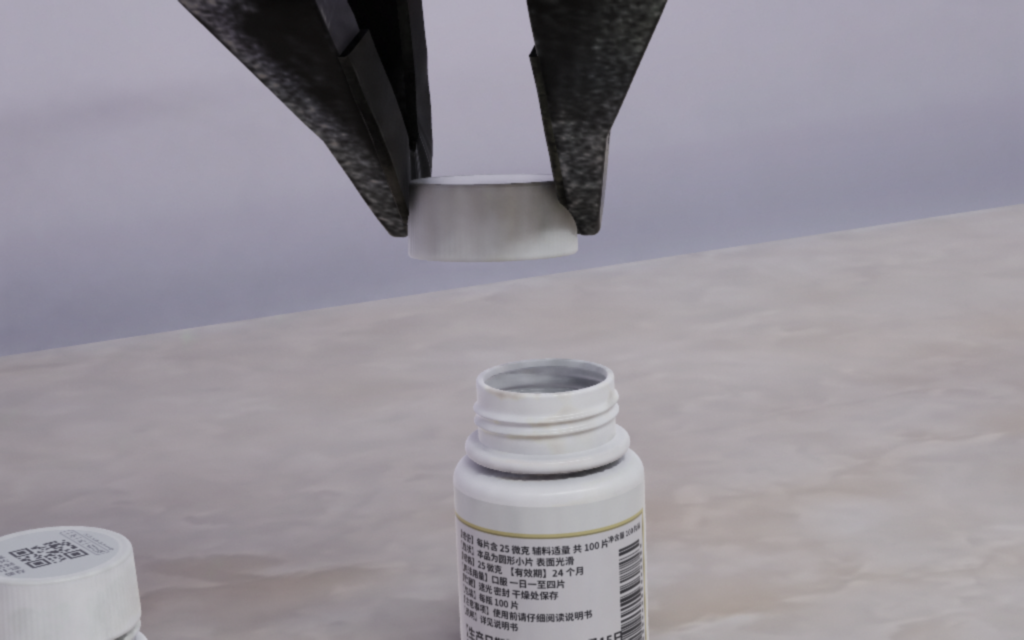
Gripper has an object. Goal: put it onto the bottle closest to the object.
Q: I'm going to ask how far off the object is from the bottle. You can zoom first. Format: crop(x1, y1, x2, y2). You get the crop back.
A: crop(330, 100, 740, 510)
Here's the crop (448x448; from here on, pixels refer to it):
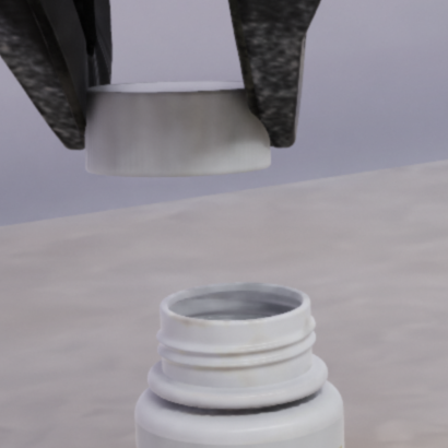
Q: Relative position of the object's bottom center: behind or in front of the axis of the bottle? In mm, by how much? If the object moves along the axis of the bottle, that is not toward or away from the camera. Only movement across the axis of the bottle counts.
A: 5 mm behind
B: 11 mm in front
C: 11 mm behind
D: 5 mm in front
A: B
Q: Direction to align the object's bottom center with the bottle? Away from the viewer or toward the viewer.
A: away
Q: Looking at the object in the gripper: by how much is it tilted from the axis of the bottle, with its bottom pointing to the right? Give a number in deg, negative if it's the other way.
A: -1
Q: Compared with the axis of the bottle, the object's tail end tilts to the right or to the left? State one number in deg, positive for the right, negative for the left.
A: +1
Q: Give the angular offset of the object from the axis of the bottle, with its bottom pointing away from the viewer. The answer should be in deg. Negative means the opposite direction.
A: -7
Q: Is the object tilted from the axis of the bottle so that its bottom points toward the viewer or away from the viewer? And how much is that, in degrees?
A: 7 deg toward
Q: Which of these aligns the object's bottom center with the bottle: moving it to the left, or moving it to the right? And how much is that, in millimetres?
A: 8 mm right
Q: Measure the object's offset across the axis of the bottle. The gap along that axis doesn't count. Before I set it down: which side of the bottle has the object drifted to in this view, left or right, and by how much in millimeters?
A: Left, 8 millimeters
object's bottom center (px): [178, 167]
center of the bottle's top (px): [235, 301]
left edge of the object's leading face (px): [85, 170]
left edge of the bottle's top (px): [158, 304]
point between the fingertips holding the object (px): [185, 114]
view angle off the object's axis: 85 deg
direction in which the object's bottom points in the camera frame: [0.03, 0.99, 0.12]
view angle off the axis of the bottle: 74 deg
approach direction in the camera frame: [0.04, 0.97, 0.25]
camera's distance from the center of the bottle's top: 40.8 cm
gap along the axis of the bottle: 25 mm
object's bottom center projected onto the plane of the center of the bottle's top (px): [184, 321]
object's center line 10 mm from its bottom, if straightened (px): [175, 104]
